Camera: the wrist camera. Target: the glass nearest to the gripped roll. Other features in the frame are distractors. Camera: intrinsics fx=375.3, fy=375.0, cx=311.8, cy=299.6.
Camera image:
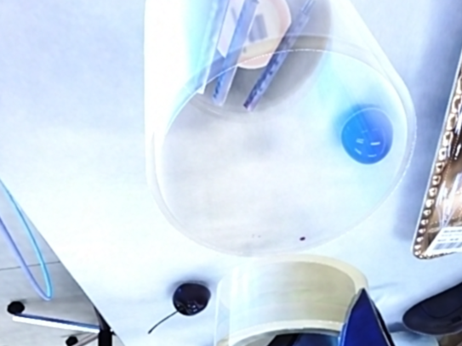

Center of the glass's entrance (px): (289, 180)
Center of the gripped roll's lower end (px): (293, 293)
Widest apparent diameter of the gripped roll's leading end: 151 px
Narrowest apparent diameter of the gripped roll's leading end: 70 px
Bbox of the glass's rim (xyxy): [159, 50, 408, 254]
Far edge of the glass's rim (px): (306, 249)
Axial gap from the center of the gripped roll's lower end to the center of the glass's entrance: 34.3 mm
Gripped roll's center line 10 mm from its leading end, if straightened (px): (302, 325)
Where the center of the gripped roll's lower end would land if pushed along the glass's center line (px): (269, 202)

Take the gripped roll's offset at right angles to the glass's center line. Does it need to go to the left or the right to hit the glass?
right

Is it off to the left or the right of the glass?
left

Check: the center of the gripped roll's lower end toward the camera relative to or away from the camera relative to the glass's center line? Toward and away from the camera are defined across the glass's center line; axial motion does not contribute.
Away

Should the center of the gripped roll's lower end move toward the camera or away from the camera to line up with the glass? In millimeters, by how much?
Toward, 6.9 mm

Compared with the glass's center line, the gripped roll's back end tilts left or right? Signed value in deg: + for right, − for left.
-11

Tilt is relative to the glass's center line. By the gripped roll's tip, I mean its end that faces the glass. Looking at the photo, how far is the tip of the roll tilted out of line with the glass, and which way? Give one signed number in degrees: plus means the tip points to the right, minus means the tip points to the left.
11°
